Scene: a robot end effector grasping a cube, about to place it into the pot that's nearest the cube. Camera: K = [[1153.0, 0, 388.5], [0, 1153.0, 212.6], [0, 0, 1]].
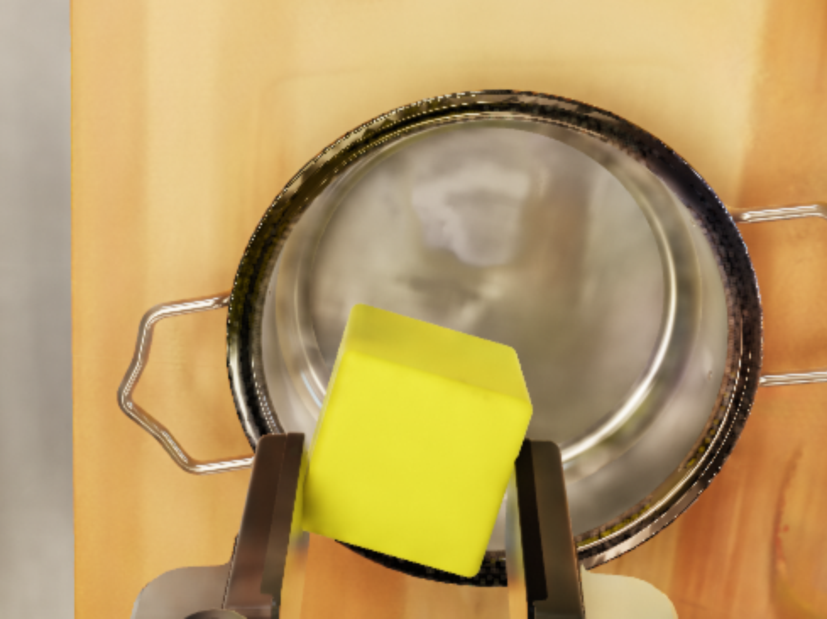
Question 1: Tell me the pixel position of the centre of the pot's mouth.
(493, 355)
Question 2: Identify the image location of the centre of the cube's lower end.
(411, 401)
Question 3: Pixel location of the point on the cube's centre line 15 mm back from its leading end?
(411, 433)
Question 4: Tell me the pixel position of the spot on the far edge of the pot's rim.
(507, 579)
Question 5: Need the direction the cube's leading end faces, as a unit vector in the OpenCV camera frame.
[0.02, -0.18, 0.98]
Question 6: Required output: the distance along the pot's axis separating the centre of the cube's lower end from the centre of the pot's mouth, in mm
19
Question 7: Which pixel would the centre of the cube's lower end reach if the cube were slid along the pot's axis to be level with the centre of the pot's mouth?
(412, 357)
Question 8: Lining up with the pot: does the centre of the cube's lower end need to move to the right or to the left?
Right
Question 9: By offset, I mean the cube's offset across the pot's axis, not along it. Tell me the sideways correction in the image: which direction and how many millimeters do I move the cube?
Right, 15 mm
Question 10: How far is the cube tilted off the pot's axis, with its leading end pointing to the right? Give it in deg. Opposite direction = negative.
-1
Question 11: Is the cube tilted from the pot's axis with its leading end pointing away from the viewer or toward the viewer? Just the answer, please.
Away
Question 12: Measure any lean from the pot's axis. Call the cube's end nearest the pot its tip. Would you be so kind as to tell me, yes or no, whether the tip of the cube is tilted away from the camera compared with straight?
Yes
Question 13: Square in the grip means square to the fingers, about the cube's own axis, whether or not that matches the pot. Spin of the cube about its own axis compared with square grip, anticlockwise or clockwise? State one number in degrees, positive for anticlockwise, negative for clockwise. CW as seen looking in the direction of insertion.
-16
